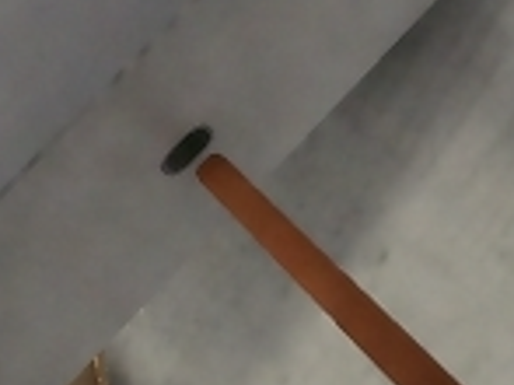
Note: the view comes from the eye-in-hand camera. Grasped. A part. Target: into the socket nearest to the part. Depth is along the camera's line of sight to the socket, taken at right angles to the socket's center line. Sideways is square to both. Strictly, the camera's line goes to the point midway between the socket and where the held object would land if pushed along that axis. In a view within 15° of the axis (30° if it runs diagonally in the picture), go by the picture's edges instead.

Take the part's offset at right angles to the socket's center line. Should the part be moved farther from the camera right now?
No
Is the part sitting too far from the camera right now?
Yes
